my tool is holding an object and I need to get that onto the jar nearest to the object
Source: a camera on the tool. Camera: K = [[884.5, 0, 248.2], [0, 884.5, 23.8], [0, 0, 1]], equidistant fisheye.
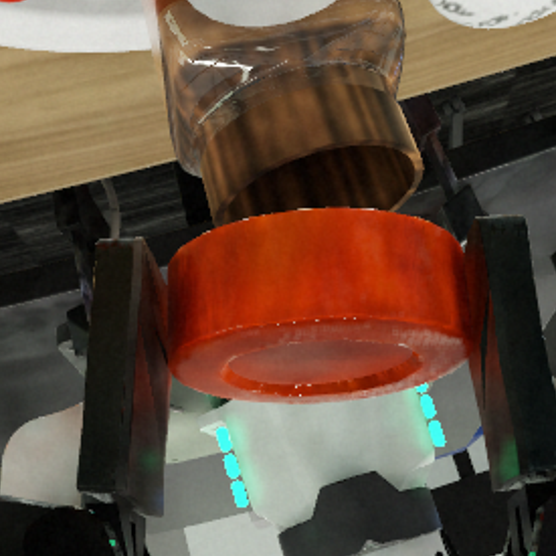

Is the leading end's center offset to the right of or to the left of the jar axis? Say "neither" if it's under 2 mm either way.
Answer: left
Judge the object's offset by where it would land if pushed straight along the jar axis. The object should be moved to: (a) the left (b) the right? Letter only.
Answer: b
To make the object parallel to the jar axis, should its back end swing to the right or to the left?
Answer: right
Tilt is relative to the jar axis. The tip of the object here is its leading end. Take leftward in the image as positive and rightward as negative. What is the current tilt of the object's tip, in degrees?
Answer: -13°
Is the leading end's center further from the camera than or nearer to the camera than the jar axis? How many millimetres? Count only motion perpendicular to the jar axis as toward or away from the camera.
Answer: nearer, 12 mm
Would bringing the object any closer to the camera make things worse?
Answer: Yes
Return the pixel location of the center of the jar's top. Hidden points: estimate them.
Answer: (321,202)
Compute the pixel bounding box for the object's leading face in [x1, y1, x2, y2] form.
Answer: [167, 206, 462, 320]
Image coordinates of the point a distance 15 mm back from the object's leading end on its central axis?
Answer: (321,368)
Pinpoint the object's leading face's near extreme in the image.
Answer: (293,208)
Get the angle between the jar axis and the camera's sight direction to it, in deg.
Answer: 64 degrees
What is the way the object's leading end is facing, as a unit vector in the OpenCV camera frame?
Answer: [-0.02, -0.78, 0.62]
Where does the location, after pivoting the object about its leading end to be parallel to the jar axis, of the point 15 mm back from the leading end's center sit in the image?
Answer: (345,364)
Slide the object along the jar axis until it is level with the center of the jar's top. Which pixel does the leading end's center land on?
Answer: (285,179)
